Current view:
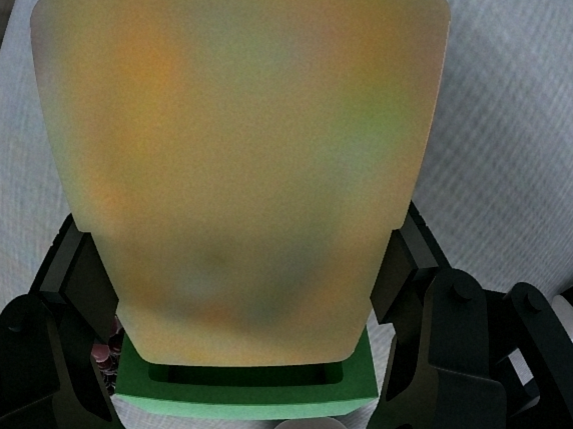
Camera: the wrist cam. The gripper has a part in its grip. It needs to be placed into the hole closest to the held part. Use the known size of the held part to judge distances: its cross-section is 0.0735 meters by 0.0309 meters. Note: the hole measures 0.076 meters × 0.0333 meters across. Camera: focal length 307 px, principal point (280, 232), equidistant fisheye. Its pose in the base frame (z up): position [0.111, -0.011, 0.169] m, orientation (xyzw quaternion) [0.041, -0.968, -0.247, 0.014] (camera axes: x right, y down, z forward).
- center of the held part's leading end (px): (245, 332)
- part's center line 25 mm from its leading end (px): (242, 287)
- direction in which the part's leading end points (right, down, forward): [-0.04, 0.79, 0.61]
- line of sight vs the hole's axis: 20°
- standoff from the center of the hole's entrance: 11 mm
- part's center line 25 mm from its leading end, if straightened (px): (244, 300)
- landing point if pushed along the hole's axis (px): (245, 342)
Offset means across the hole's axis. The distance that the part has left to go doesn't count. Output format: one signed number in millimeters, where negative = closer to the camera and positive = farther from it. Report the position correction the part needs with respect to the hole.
-2
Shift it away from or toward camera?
Toward
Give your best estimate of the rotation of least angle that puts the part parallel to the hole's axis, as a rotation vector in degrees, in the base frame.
[-11, -1, -2]
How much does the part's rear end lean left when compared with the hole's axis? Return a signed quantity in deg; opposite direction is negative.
+1
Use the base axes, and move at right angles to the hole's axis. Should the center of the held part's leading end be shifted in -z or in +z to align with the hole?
+z
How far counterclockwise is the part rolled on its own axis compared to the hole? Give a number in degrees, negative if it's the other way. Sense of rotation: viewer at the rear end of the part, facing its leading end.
+1
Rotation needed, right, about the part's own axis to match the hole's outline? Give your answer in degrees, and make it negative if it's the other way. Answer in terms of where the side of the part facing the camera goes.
-1
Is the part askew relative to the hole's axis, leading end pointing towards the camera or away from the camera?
towards
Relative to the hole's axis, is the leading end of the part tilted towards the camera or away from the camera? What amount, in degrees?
11° towards
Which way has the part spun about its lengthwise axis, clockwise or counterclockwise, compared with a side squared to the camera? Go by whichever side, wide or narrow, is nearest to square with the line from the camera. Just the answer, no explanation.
clockwise
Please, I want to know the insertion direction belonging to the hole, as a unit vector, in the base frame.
[0.00, 0.94, -0.34]
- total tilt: 11°
